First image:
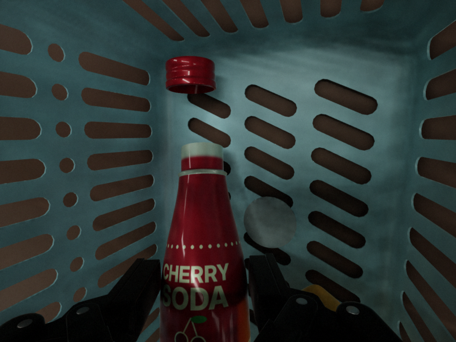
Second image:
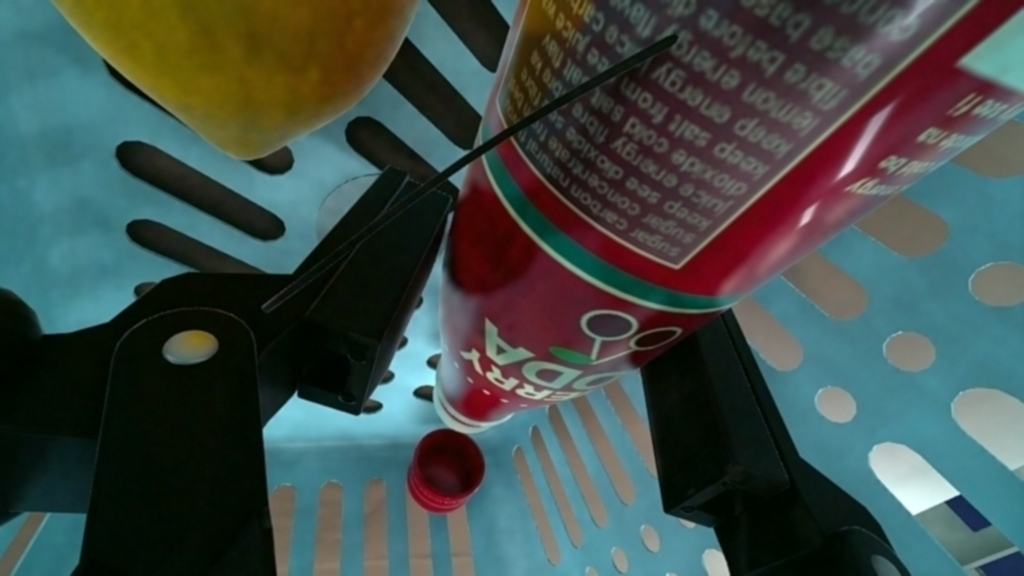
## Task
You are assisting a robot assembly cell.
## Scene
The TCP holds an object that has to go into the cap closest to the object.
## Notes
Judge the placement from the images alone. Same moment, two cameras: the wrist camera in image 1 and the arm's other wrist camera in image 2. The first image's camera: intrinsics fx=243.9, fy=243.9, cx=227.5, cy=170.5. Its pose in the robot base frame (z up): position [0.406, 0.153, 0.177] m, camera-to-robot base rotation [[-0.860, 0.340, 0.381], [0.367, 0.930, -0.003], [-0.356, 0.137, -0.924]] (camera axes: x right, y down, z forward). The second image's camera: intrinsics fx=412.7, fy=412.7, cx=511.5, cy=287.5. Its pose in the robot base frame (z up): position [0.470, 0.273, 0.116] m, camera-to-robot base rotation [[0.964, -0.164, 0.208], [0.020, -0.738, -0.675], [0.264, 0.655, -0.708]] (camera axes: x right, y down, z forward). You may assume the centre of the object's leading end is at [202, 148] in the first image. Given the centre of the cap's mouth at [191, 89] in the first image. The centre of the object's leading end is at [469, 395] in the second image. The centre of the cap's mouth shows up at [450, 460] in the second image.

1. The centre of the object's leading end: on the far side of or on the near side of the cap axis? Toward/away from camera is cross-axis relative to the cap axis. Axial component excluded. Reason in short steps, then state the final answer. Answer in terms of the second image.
The second image: leading end at [469, 395], cap at [450, 460]
The first image: leading end at [202, 148], cap at [191, 89]
Let g be the gap along the axis, d the offset away from the second image's camera, and s the offset to the right in the second image
s ≈ -6.0 mm
In the second image it looks 23.6 mm out along the axis: 0.54 g + 0.84 d + 0.02 s = 23.6
In the first image it looks 38.7 mm out along the axis: 0.98 g + 0.18 d - 0.02 s = 38.7
Solving: g = 38.8 mm, d = 3.3 mm
Answer: far side
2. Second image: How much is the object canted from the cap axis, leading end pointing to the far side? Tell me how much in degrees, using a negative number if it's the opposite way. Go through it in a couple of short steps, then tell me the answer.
Leading end at [469, 395]
50 mm back along its center line: [509, 341]
If it were straight, that would be at [518, 303]
The difference has a component of 30.2 px to the near side
At about 1.95 px/mm, that's 30.2 / 1.95 = 15.5 mm
Its tail end leans asin(15.5 / 50) = 18° that way, so its leading end points to the far side
Answer: 18
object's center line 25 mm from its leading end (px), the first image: [202, 184]
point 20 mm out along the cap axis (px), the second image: [464, 435]
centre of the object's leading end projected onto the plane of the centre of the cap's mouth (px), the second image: [442, 447]
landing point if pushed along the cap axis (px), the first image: [199, 90]
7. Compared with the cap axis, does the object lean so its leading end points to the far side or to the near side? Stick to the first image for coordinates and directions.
far side
